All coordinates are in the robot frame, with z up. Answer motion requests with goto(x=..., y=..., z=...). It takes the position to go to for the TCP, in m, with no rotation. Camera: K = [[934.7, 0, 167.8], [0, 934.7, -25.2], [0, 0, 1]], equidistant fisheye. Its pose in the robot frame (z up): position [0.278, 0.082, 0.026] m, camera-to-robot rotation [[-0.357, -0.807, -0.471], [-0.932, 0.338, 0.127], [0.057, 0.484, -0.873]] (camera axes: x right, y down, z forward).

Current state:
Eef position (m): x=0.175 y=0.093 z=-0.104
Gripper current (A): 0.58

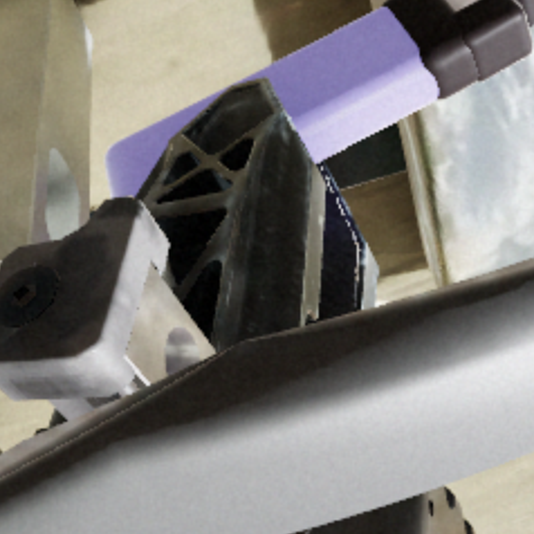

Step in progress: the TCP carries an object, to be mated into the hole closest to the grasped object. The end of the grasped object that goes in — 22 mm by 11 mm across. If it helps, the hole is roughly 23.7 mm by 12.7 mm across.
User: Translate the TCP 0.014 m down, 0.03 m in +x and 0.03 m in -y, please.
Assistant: goto(x=0.205, y=0.063, z=-0.118)

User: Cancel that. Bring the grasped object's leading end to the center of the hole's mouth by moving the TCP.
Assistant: goto(x=0.182, y=0.100, z=-0.097)

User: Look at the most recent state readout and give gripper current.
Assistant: 0.58 A
